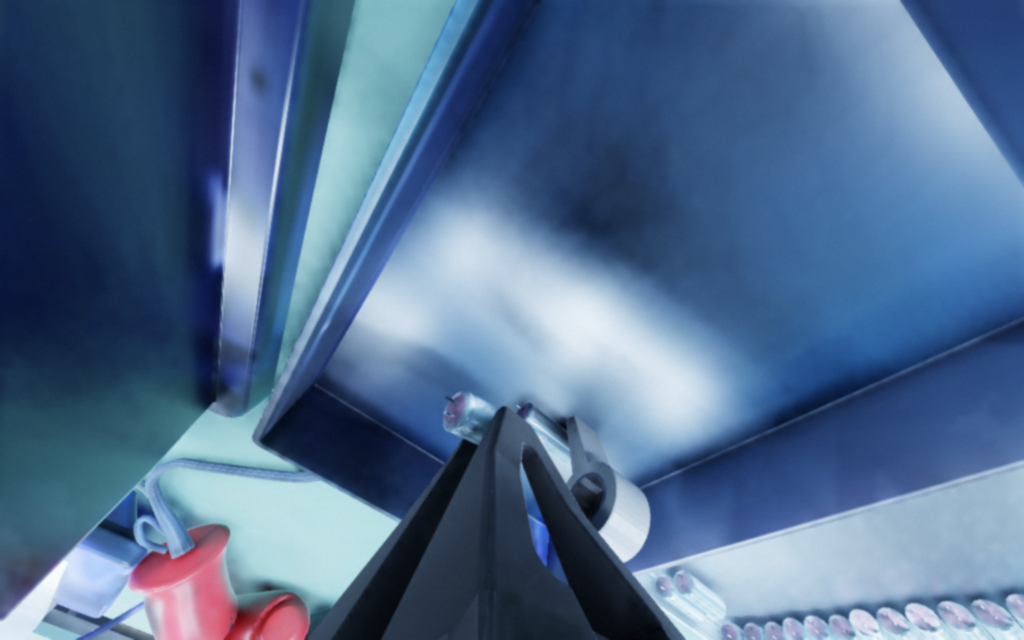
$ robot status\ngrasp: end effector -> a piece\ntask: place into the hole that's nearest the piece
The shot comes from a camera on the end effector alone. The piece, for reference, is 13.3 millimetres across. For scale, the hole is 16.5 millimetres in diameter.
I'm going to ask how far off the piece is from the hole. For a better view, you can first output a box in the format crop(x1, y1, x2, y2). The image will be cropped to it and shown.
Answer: crop(420, 350, 670, 600)
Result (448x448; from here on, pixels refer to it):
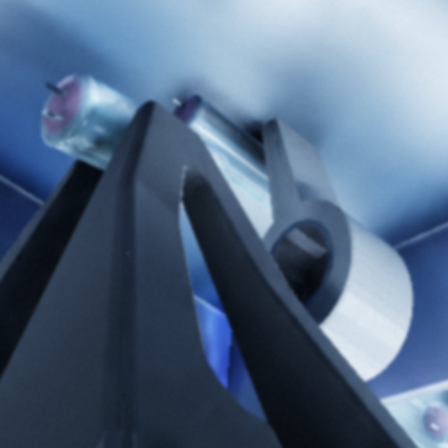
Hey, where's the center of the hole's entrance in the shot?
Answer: (297, 264)
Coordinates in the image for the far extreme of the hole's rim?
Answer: (275, 249)
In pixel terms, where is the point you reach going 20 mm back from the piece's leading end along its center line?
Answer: (142, 147)
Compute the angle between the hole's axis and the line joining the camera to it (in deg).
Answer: 50.7°
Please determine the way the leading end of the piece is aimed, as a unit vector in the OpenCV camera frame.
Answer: [0.66, 0.53, 0.53]
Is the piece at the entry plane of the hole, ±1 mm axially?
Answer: no
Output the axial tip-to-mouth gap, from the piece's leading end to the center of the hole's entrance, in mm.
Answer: 23.7 mm
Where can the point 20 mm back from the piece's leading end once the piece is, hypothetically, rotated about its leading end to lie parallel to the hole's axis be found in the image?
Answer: (135, 129)
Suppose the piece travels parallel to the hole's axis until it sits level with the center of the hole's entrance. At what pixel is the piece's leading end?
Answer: (286, 237)
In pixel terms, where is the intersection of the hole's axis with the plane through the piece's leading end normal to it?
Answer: (213, 206)
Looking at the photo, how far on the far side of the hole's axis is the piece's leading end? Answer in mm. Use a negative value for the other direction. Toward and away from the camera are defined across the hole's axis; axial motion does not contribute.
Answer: 6.9
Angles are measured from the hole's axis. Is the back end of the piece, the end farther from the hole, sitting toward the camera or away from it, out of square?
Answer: Toward the camera
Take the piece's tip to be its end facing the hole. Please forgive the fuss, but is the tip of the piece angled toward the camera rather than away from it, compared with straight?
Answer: No
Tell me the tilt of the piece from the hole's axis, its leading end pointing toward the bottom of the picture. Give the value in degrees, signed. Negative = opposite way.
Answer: -5.8
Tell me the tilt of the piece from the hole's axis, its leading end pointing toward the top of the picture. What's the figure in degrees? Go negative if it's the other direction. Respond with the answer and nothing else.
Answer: 5.8
